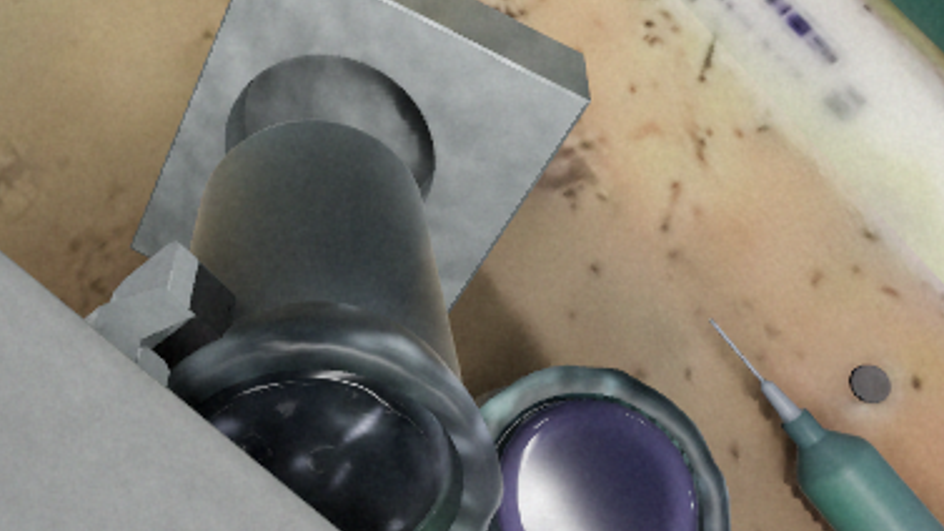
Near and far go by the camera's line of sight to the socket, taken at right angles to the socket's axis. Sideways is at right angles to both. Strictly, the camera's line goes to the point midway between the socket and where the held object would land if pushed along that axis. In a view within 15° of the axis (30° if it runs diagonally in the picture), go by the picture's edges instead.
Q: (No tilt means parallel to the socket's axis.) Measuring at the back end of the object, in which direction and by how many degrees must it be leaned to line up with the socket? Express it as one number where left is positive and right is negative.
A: +12°
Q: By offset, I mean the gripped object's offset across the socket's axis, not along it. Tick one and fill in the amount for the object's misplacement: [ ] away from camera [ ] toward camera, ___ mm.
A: Away from camera, 9.3 mm
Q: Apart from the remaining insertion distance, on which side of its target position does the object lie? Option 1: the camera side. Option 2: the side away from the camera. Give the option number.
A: 2
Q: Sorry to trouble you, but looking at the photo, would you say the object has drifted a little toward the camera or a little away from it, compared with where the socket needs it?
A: away
